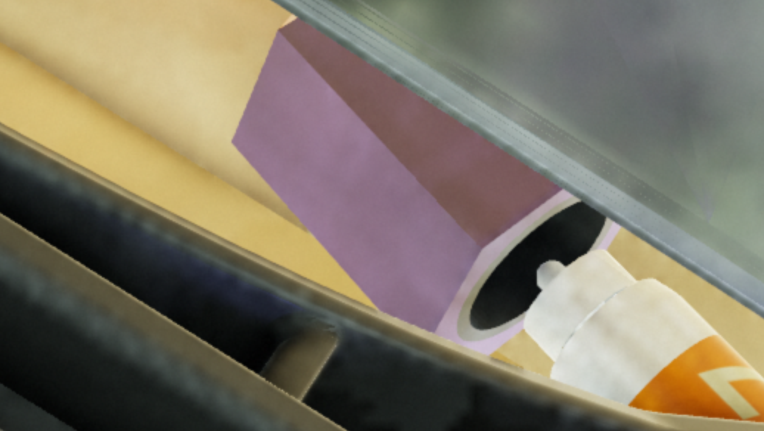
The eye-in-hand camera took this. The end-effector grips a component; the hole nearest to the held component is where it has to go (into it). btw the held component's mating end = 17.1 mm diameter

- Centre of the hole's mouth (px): (539,265)
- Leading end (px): (541,265)
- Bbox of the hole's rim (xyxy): [469, 198, 607, 330]
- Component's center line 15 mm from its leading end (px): (633,360)
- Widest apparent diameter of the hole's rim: 182 px
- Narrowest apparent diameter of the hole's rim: 58 px
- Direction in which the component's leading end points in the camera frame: [-0.67, -0.66, 0.34]
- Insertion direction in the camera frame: [-0.66, -0.67, 0.34]
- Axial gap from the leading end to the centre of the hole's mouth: 2.0 mm
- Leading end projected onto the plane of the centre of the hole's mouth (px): (530,253)
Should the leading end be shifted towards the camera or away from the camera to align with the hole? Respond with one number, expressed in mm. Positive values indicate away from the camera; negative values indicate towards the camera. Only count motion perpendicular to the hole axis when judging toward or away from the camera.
5.2
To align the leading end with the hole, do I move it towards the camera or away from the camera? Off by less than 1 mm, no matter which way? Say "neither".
Away
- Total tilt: 1°
